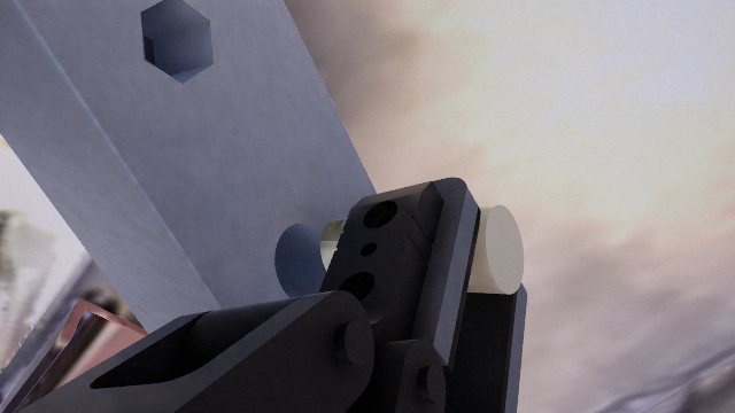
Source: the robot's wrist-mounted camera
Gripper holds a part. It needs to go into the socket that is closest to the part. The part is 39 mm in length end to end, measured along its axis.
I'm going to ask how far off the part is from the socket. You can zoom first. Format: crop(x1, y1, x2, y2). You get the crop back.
crop(260, 83, 590, 413)
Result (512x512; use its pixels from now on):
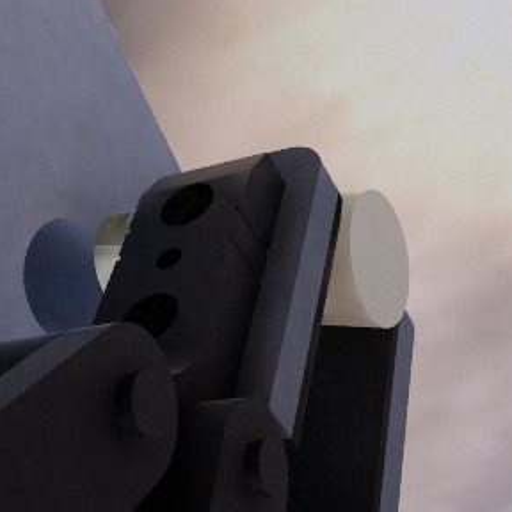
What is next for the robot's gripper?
Tilt the part's back end 4° down in the image and 7° toward the camera, pivoting on its leading end. Move the part 3.3 mm down in the image. Then guide it straight in.
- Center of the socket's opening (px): (73, 282)
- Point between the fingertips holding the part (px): (284, 287)
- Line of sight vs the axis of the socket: 41°
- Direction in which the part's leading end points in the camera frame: [-0.80, 0.05, 0.60]
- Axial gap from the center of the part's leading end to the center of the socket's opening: 11.0 mm
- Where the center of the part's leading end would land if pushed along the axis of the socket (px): (75, 260)
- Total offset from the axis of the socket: 3.3 mm
